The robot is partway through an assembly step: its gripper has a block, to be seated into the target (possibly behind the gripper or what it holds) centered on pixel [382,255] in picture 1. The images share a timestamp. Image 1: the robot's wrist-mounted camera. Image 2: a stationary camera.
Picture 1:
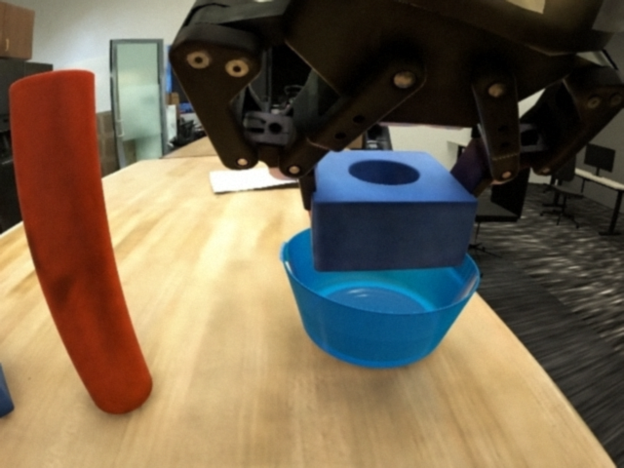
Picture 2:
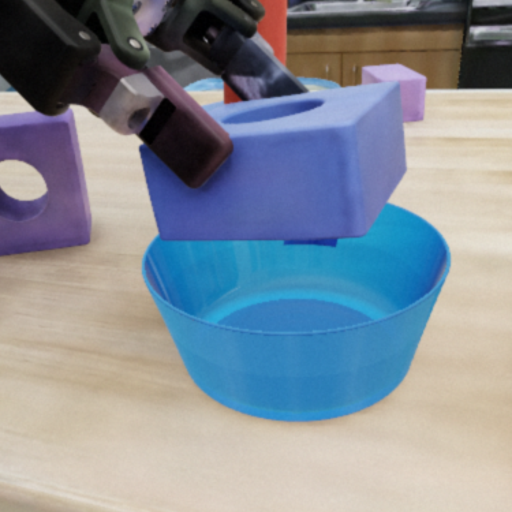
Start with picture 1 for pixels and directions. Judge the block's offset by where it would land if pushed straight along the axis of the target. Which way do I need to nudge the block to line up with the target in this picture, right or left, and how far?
Right, 4.7 mm

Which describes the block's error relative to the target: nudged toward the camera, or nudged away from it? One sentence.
It's nudged toward the camera.

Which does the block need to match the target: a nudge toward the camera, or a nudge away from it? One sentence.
It needs a nudge away from the camera.

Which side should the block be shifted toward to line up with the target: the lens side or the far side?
the far side

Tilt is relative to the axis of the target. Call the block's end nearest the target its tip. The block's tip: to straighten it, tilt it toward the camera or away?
Toward, by 8.7°.

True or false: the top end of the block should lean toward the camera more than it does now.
False

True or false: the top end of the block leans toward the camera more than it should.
True
